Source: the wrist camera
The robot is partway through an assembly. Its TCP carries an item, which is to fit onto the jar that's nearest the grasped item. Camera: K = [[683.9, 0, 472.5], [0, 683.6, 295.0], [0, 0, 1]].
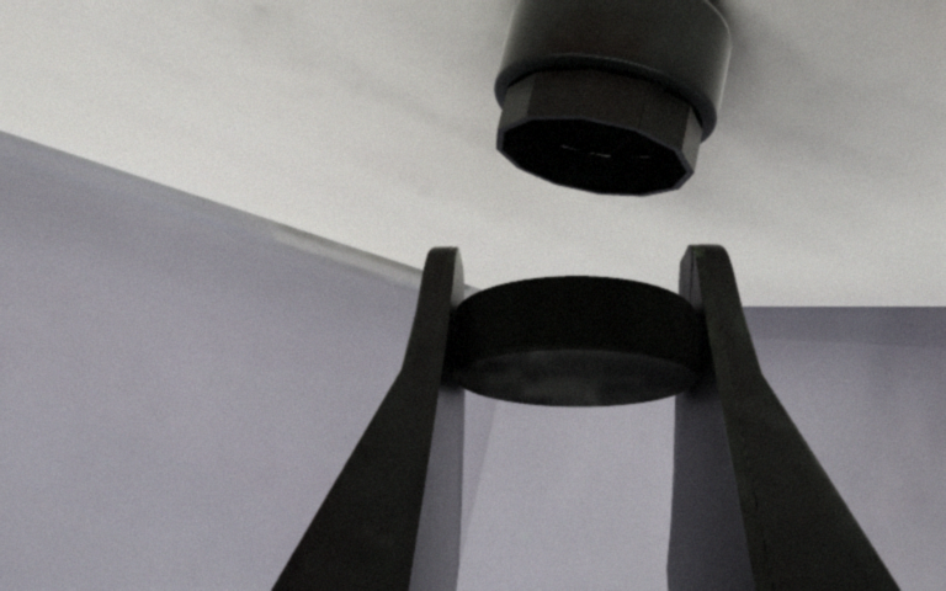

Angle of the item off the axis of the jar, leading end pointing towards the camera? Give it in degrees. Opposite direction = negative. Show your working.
If it were straight, the item would be seen about 82° from end-on
It's seen about 71° from end-on
Its back end leans 82 - 71 = 11° nearer to the camera, so its leading end points further from the camera
=> -11

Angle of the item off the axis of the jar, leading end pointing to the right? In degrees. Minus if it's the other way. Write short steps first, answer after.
Leading end at [571, 319]
10 mm back along its center line: [572, 367]
If it were straight, that would be at [561, 367]
The difference has a component of 10.5 px to the right
At about 5.13 px/mm, that's 10.5 / 5.13 = 2.0 mm
Its back end leans asin(2.0 / 10) = 12° that way, so its leading end points to the left
=> -12

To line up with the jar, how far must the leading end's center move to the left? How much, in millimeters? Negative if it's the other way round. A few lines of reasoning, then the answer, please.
Leading end at [571, 319], jar at [590, 160]
Gap along the axis ≈ 33.5 mm
Pushed straight on, it lands at [605, 163]
Its miss has a component of 15.1 px to the right
Scale that way ≈ 4.85 px/mm
Offset = 15.1 / 4.85 = 3.1 mm
=> 3.1

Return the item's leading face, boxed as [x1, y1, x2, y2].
[454, 273, 695, 352]

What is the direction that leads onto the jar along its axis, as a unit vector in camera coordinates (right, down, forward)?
[0.23, -0.96, 0.14]

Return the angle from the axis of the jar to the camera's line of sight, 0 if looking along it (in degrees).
69
